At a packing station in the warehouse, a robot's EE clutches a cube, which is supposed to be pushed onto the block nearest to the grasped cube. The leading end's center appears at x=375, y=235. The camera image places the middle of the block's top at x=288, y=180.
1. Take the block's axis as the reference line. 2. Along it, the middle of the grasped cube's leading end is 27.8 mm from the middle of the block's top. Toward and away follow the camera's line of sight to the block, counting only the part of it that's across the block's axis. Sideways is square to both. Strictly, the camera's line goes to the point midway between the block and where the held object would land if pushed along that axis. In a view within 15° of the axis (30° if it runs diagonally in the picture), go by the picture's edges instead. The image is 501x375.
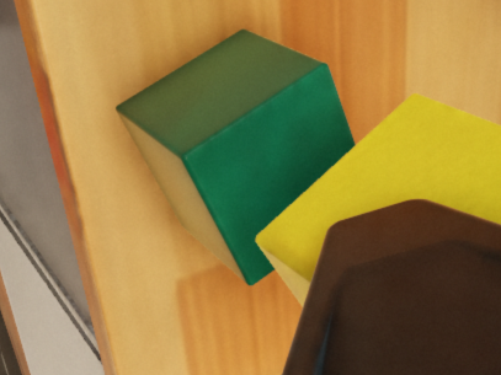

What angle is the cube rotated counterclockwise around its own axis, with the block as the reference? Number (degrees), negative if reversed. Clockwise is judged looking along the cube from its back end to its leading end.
9
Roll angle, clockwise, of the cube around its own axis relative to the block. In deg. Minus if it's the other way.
-9
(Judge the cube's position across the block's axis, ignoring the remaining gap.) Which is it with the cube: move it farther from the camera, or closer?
Move it farther from the camera, 3.1 mm.
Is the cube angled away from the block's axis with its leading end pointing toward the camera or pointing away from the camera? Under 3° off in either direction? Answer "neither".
neither
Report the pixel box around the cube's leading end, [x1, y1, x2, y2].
[250, 89, 474, 363]
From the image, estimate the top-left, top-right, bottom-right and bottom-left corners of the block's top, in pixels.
x=181, y=155, x=330, y=61, x=376, y=201, x=250, y=290
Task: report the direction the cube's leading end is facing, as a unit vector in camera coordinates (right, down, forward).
[-0.58, -0.43, 0.69]
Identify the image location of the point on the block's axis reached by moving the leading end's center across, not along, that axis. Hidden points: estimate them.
x=387, y=244
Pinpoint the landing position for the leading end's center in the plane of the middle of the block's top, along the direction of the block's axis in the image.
x=276, y=172
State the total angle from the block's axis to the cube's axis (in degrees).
2°
